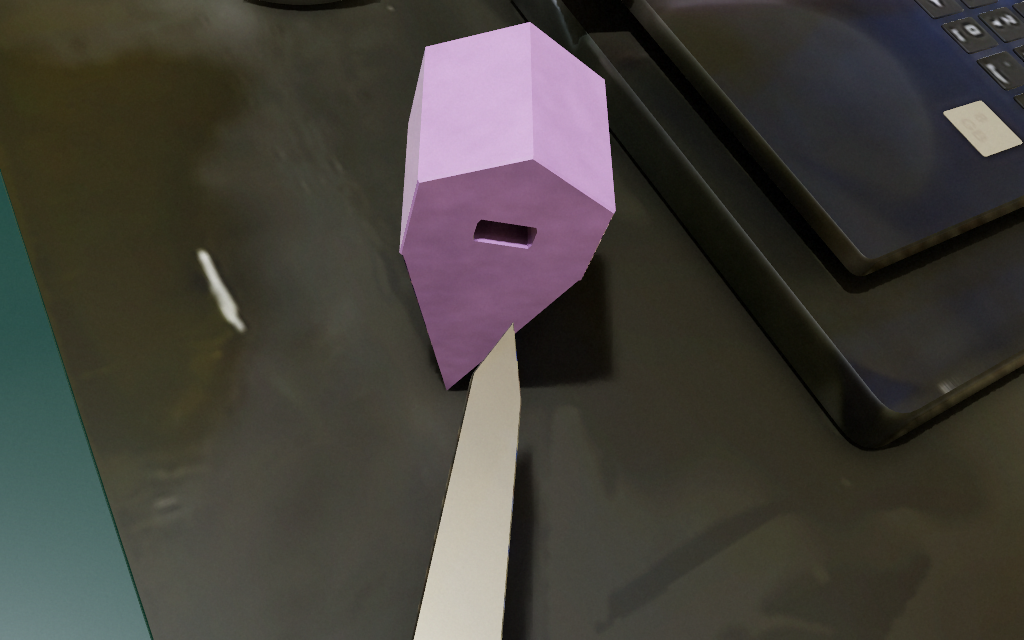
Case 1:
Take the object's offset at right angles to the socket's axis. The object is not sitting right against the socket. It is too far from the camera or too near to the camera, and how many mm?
Too far from the camera, by 3.7 mm.

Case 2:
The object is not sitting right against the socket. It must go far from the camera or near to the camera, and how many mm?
Near to the camera, by 3.7 mm.

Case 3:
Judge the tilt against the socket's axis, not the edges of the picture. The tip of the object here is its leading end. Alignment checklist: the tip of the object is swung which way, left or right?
right

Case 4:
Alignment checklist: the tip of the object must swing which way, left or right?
left

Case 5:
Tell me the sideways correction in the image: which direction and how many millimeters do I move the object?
Left, 1.1 mm
